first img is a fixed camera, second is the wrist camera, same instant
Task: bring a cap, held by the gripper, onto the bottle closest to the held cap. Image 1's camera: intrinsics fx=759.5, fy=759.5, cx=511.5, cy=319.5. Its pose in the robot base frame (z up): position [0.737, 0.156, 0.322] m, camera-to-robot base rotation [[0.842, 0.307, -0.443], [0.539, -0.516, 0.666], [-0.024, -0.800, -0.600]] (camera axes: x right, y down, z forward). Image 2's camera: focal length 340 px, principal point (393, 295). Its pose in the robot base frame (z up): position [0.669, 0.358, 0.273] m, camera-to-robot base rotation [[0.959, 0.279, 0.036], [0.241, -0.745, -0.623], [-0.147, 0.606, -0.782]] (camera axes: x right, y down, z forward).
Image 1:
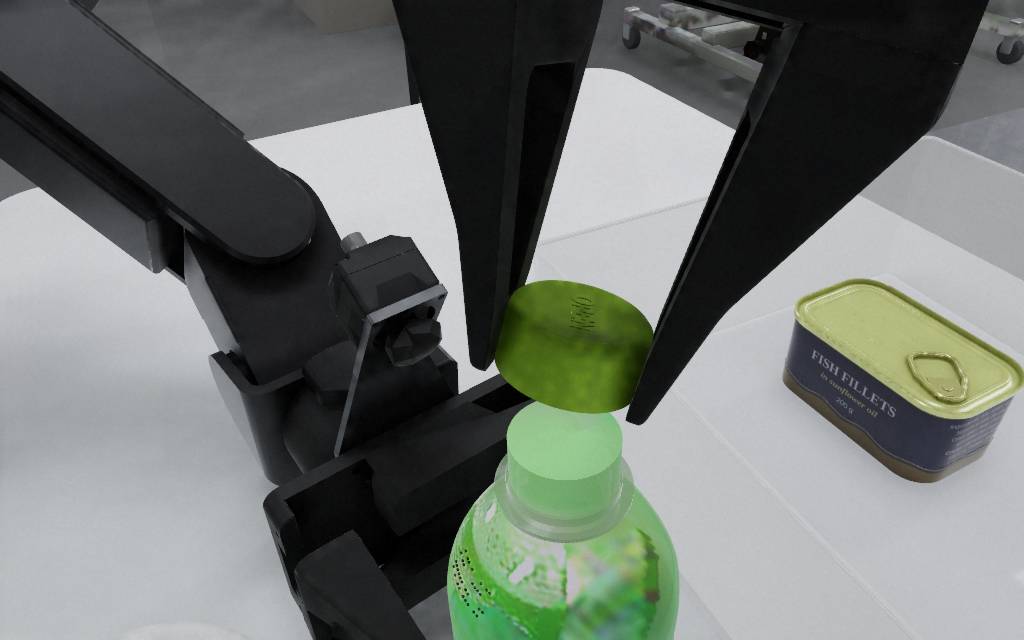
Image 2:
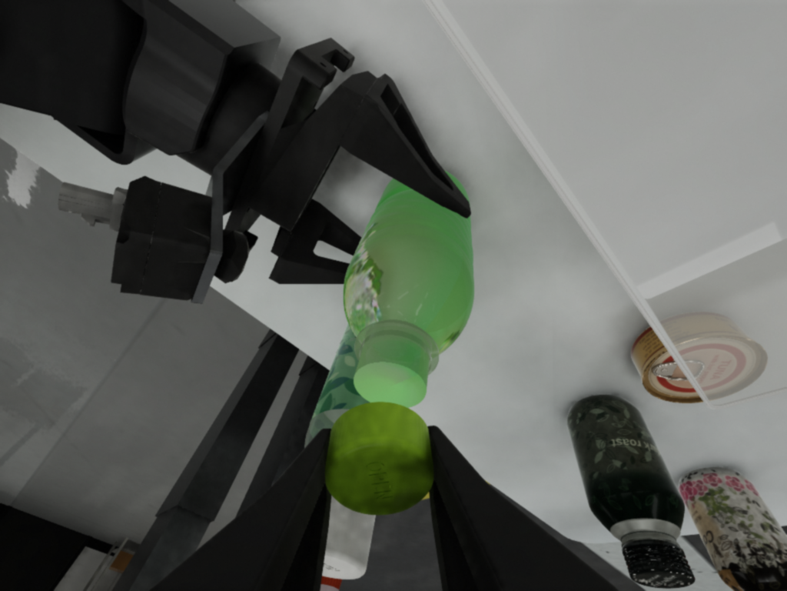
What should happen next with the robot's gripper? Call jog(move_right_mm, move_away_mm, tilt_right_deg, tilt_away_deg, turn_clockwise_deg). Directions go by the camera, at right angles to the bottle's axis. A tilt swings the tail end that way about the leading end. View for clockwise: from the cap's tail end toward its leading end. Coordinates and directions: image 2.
jog(-0.2, -0.3, -8, 14, 0)
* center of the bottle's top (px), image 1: (564, 435)
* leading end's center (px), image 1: (566, 369)
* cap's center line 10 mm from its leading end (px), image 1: (578, 327)
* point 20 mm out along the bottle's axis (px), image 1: (566, 366)
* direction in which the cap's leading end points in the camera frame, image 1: [-0.21, 0.87, 0.45]
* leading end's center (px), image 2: (380, 440)
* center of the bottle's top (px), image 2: (389, 387)
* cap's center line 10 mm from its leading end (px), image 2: (379, 470)
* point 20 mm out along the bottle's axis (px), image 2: (379, 441)
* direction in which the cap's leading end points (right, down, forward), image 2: [-0.03, -0.42, 0.91]
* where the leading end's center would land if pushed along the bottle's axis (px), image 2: (390, 387)
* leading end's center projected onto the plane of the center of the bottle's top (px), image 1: (564, 436)
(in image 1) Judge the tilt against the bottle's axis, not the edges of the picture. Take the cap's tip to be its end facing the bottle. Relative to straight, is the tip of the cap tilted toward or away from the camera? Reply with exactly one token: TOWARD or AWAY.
TOWARD
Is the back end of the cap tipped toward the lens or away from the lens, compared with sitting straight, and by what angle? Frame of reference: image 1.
Away from the lens, 10°
